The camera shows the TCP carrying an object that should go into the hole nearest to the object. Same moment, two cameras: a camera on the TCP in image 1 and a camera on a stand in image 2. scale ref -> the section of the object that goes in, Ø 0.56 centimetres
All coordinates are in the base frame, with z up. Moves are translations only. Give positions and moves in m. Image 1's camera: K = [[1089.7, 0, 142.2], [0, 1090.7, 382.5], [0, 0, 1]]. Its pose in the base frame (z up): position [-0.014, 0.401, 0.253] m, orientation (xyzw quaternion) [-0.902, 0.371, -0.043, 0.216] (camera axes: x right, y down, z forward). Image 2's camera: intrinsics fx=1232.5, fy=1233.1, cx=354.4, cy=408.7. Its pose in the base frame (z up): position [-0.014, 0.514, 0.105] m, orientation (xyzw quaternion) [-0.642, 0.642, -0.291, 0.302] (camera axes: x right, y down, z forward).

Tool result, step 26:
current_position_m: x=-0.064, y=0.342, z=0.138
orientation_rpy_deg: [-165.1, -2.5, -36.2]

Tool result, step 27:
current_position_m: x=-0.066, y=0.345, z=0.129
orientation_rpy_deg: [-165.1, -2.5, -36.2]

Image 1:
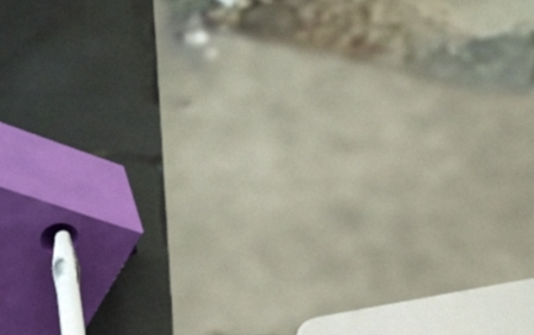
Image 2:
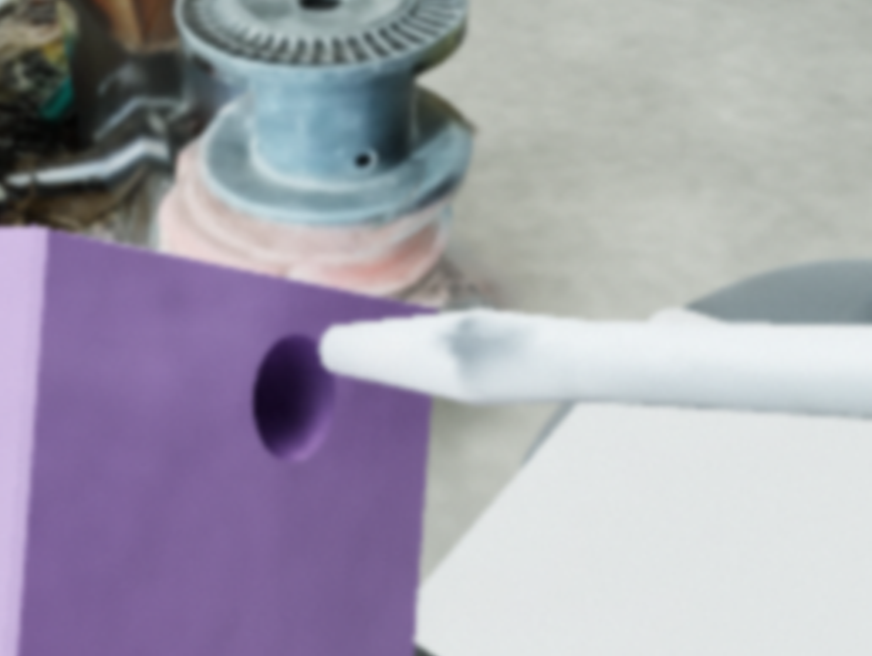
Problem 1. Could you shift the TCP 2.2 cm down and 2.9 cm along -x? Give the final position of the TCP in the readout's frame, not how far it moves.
x=-0.095, y=0.345, z=0.107
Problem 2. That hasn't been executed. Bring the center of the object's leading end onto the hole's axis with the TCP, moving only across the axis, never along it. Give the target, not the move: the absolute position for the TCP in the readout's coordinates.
x=-0.067, y=0.344, z=0.126
